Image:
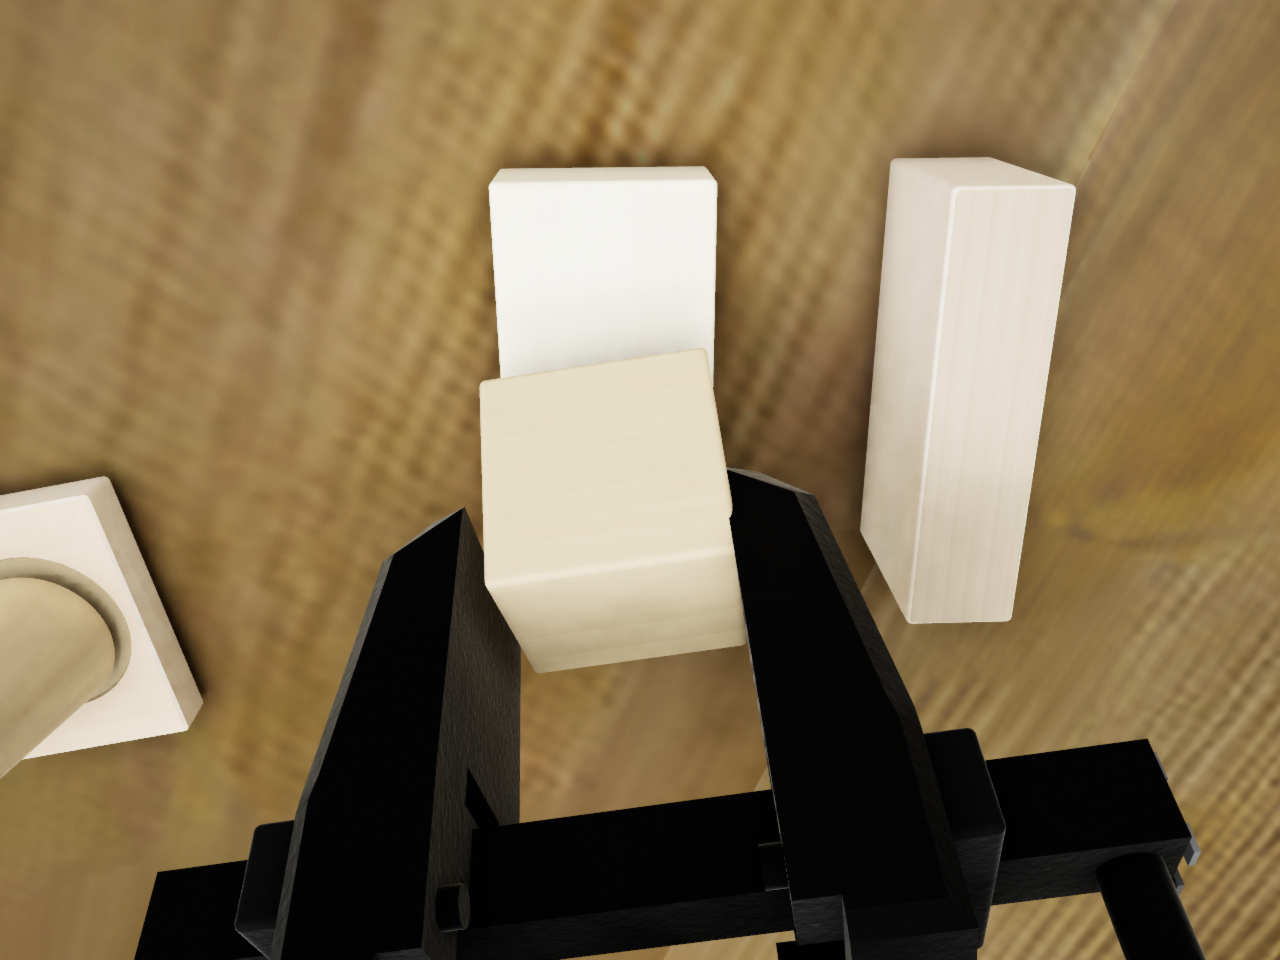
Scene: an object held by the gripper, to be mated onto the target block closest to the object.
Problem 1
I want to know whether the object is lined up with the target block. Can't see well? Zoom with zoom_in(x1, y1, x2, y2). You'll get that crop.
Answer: zoom_in(320, 30, 980, 690)
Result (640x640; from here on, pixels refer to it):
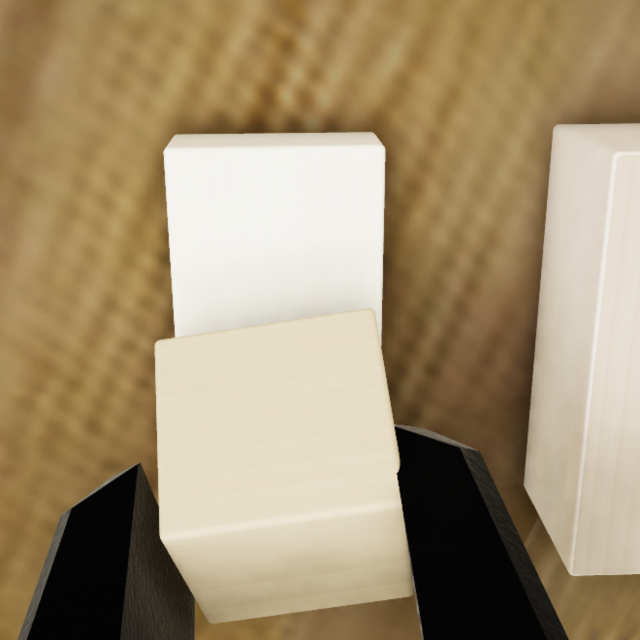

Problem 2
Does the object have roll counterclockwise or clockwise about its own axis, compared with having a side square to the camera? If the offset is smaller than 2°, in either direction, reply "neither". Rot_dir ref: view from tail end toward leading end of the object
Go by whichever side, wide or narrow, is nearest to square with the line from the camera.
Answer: Counterclockwise

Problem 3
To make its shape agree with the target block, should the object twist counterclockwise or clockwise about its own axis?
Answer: Clockwise

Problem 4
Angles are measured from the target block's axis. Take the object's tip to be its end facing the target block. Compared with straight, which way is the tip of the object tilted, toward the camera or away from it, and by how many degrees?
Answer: Toward the camera, 35°

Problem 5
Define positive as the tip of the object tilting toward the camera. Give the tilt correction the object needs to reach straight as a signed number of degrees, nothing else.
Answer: -35

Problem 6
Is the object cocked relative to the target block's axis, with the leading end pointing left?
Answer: Yes

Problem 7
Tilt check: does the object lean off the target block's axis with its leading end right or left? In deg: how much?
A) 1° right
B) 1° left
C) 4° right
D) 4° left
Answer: D

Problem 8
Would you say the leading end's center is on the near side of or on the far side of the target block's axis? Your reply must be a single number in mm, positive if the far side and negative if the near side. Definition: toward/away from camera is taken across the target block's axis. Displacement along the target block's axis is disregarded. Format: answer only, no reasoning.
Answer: 0

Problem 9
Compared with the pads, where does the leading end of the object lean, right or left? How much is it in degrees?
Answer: 0°

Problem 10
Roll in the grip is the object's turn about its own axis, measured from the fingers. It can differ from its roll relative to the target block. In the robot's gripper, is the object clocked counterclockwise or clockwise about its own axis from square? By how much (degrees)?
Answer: 1° clockwise
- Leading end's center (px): [279, 382]
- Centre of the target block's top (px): [279, 358]
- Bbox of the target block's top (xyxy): [161, 144, 386, 541]
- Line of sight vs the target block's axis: 19°
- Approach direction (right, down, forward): [-0.03, -0.40, 0.92]
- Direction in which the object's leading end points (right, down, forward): [-0.10, -0.85, 0.51]
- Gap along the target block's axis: 10 mm
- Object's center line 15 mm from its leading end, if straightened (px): [279, 425]
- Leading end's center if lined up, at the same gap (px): [279, 383]
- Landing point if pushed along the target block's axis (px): [278, 358]
